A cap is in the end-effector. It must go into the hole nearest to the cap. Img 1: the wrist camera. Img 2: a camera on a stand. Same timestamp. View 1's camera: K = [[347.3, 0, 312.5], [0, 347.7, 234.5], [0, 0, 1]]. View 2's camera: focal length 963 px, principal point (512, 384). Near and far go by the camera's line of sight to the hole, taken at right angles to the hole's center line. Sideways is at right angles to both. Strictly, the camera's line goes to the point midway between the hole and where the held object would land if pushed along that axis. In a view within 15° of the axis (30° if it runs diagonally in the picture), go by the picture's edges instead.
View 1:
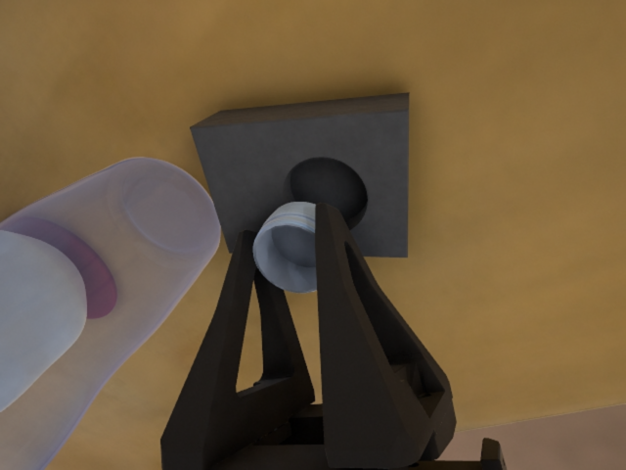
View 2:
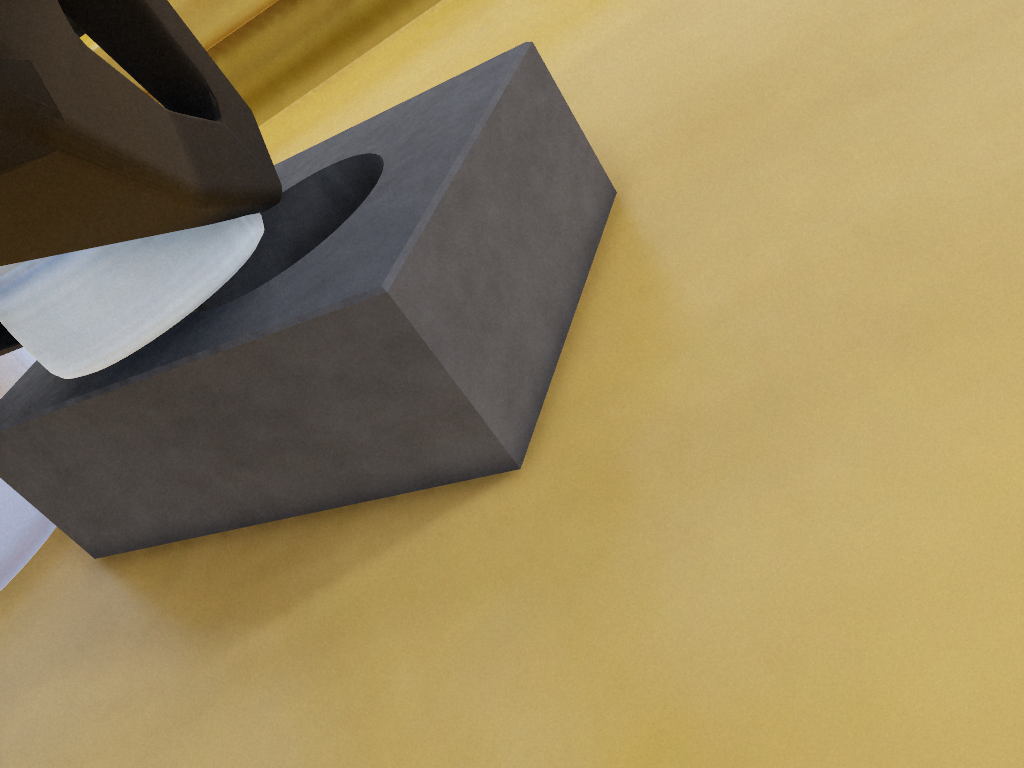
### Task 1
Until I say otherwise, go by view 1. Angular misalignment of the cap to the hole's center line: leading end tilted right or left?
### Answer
right
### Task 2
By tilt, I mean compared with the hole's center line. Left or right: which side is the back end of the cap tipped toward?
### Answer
Left
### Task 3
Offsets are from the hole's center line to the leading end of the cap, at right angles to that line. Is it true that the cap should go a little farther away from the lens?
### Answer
No
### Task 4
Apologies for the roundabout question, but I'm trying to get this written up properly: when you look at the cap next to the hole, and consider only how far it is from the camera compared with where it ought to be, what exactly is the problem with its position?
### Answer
It's too far from the camera
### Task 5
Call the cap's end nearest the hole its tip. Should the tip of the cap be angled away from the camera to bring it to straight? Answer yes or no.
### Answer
no
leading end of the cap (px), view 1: (305, 235)
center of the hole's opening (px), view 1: (324, 198)
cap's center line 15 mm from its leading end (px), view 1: (294, 254)
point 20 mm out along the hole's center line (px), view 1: (312, 224)
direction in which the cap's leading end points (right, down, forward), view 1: [0.26, -0.48, 0.84]
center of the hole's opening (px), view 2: (280, 229)
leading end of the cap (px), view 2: (167, 301)
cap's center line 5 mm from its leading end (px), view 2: (141, 271)
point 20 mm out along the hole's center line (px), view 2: (183, 106)
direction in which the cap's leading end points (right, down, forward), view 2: [0.51, 0.74, 0.44]
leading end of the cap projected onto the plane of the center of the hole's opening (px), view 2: (181, 317)
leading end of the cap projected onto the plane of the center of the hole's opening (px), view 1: (307, 232)
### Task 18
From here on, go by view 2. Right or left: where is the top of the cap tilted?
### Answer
right
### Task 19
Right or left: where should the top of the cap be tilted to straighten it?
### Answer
left
